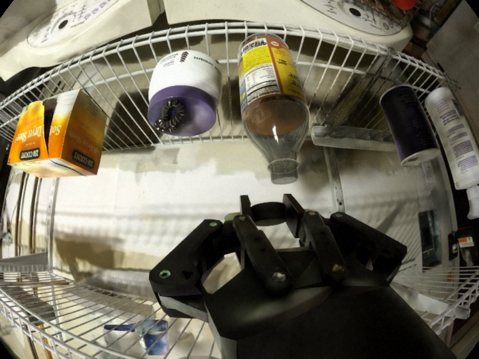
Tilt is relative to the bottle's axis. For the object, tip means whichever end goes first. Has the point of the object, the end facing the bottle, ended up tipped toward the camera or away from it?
Away from it
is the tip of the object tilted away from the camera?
yes
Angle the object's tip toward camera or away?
toward
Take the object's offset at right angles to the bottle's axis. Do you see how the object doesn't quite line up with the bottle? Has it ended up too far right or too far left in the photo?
It's ended up too far left.
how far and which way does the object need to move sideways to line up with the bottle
16 mm right
